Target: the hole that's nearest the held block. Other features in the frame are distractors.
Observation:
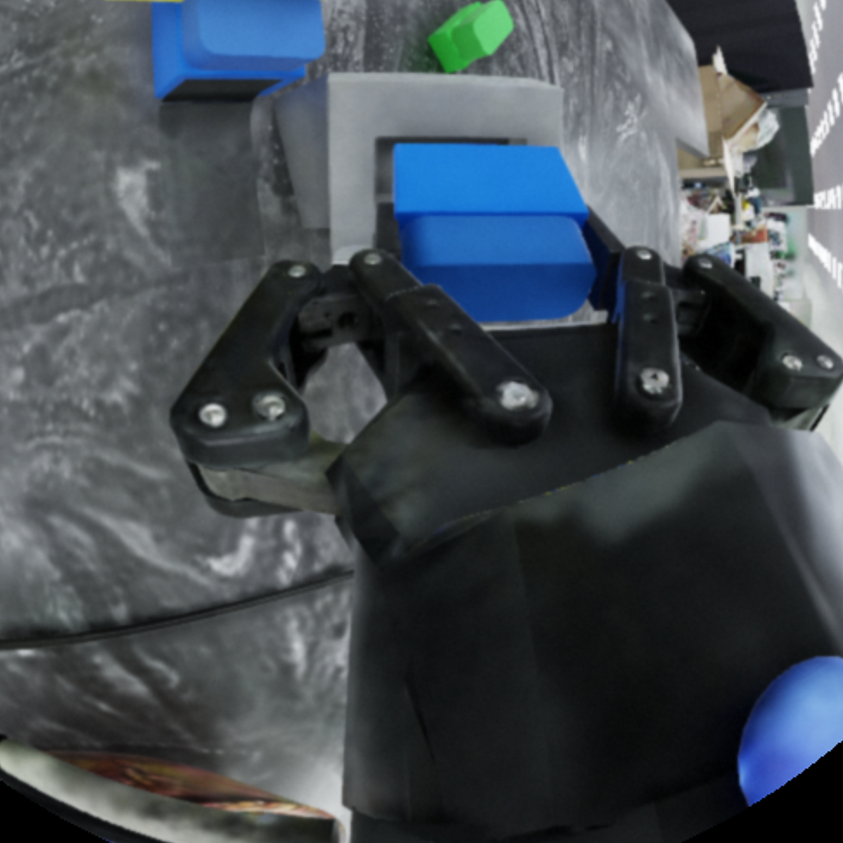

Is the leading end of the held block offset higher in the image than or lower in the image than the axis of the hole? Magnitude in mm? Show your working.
Leading end at [474, 177], hole at [451, 174]
Gap along the axis ≈ 13.0 mm
Pushed straight in, it lands at [466, 168]
Its miss has a component of 6.6 px up in the image
Scale that way ≈ 2.3 px/mm
Offset = 6.6 / 2.3 = 2.9 mm
So: higher, 2.9 mm
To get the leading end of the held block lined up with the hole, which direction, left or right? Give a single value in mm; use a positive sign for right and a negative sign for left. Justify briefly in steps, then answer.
Leading end at [474, 177], hole at [451, 174]
Gap along the axis ≈ 13.0 mm
Pushed straight in, it lands at [466, 168]
Its miss has a component of 14.3 px right
Scale that way ≈ 2.34 px/mm
Offset = 14.3 / 2.34 = 6.1 mm
So: -6.1
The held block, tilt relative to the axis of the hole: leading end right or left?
right
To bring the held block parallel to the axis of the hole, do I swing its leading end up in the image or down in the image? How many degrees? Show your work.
Leading end at [474, 177]
50 mm back along its center line: [496, 274]
If it were straight, that would be at [517, 231]
The difference has a component of 46.7 px down in the image
At about 2.94 px/mm, that's 46.7 / 2.94 = 15.9 mm
Its rear end leans asin(15.9 / 50) = 19° that way, so its leading end points up in the image
So: down, 19°
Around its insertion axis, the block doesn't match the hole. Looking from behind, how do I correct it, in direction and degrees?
Clockwise by 2°
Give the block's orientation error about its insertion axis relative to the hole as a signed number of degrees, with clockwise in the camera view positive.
-2°
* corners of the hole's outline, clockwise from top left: [374, 136], [527, 138], [519, 209], [373, 212]
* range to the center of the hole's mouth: 19.8 cm
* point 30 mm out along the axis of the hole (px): [469, 200]
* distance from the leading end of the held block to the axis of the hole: 6.7 mm
